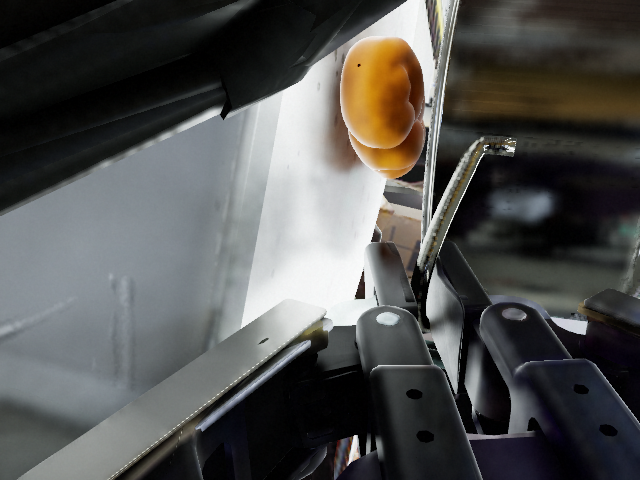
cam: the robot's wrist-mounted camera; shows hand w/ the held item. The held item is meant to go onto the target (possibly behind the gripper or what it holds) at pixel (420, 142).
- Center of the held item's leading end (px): [459, 122]
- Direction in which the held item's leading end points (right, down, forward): [-0.95, -0.14, 0.29]
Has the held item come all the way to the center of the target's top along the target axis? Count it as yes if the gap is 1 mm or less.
No
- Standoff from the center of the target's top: 0.013 m
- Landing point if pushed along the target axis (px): [421, 118]
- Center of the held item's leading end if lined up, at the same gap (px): [457, 146]
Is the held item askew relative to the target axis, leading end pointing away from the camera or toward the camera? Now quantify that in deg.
Away, 1°
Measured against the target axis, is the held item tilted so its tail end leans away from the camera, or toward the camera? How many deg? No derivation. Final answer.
Toward, 1°
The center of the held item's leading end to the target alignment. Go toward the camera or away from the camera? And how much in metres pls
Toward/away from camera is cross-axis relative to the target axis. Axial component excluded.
Unclear from this view: somewhere between 0.001 m away and 0.012 m away. I'd look again from closer, or from another side.
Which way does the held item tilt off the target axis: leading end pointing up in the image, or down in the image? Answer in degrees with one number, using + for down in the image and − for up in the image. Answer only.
0
